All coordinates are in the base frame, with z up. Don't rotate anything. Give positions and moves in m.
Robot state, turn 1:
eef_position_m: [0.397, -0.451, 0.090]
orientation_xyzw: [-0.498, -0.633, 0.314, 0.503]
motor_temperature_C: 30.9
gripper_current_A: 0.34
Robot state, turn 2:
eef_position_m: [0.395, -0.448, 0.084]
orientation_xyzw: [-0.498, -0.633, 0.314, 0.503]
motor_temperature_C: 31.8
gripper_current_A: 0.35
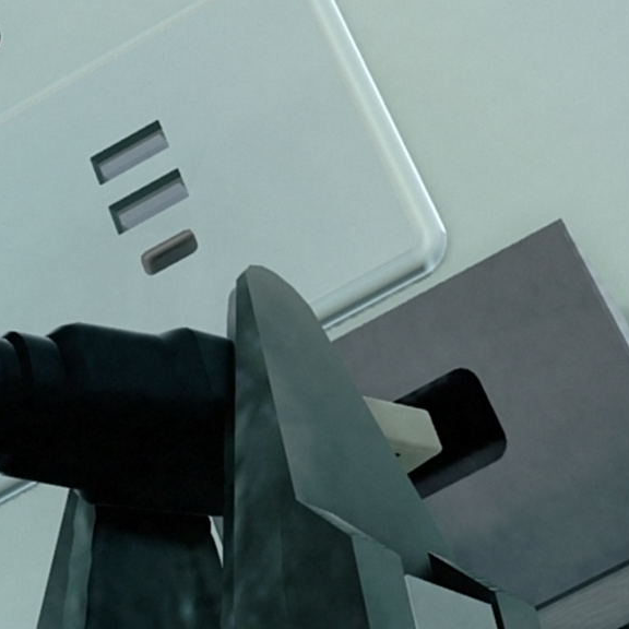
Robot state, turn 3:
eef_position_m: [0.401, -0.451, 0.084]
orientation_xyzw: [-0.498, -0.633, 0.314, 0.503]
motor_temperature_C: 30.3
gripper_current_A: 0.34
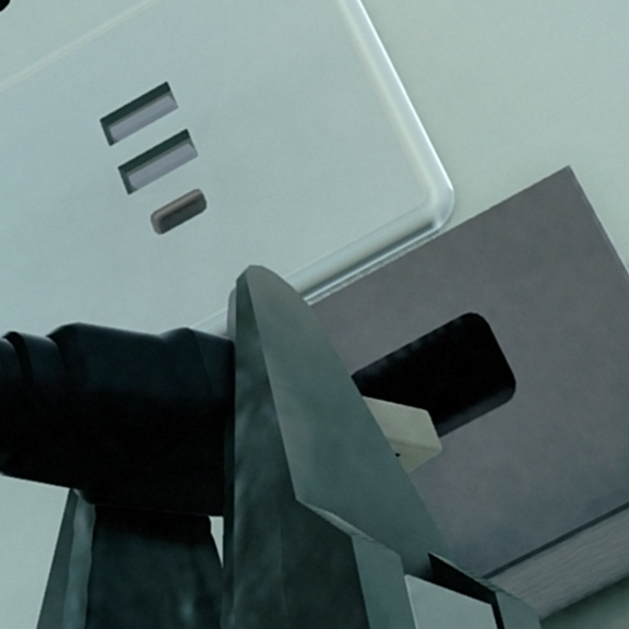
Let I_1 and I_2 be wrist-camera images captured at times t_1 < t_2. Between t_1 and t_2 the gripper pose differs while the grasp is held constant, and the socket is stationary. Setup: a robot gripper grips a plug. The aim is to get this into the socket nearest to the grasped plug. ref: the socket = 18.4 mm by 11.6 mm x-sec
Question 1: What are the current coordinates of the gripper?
[0.401, -0.451, 0.084]

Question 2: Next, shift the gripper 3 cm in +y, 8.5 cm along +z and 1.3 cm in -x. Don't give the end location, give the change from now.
[-0.013, 0.030, 0.085]

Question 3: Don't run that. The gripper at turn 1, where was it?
[0.397, -0.451, 0.090]
